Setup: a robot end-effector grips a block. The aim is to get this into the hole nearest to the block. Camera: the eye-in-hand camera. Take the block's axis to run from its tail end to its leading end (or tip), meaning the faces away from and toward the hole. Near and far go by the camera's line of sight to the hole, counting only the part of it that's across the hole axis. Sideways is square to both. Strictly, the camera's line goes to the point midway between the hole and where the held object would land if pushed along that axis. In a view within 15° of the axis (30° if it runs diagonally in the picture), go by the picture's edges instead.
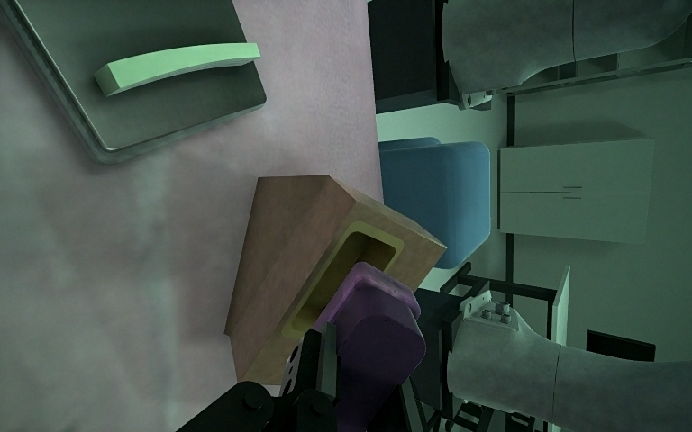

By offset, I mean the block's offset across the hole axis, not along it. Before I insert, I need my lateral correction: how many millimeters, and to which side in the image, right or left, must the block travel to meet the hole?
7.1 mm, right
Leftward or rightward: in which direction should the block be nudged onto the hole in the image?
Rightward
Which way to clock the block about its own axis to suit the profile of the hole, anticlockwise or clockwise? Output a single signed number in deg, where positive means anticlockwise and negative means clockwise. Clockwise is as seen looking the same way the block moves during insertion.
0
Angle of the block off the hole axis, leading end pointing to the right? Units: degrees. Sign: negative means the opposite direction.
13
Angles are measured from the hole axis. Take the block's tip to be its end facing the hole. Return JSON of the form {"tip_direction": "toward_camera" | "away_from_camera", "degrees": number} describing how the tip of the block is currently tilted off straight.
{"tip_direction": "away_from_camera", "degrees": 23}
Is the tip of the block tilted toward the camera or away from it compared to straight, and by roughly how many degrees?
Away from the camera, 23°
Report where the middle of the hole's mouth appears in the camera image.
(344, 288)
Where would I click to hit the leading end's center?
(351, 325)
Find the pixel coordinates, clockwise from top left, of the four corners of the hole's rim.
(352, 228), (398, 249), (337, 337), (287, 329)
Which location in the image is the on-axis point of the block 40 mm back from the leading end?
(358, 388)
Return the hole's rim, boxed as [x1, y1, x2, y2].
[287, 228, 398, 337]
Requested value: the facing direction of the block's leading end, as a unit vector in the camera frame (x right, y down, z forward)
[-0.05, -0.25, 0.97]
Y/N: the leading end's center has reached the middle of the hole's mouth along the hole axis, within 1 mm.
No
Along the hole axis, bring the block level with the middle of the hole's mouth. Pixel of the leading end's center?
(331, 292)
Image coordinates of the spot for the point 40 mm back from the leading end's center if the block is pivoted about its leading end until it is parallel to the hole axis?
(395, 399)
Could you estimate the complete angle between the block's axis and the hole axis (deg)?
26°
